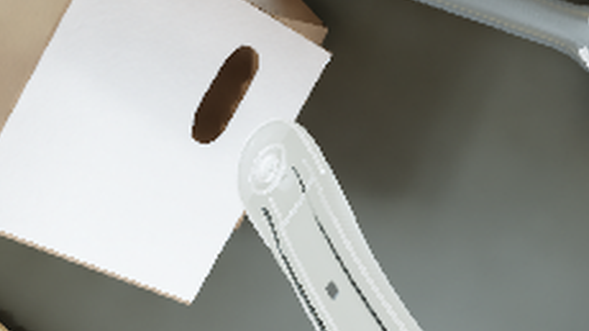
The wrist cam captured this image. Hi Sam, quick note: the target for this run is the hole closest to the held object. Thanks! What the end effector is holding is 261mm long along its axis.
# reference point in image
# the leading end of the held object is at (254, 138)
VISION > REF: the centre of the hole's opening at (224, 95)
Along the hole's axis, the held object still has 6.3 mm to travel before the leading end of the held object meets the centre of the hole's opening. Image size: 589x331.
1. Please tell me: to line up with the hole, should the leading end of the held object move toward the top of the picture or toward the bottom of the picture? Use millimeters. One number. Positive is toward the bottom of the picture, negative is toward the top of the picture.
-10

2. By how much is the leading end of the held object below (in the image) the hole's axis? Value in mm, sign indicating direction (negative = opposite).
10

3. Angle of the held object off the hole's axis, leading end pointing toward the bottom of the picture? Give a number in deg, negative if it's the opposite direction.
-10

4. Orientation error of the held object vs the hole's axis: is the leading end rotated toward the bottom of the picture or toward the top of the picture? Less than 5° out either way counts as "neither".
up

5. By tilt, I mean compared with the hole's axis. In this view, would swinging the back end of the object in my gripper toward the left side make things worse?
Yes
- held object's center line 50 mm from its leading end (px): (330, 256)
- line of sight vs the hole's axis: 25°
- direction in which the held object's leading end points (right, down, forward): [-0.48, -0.59, 0.65]
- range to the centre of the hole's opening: 27.4 cm
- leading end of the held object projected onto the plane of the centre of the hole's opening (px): (244, 131)
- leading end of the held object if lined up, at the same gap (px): (234, 102)
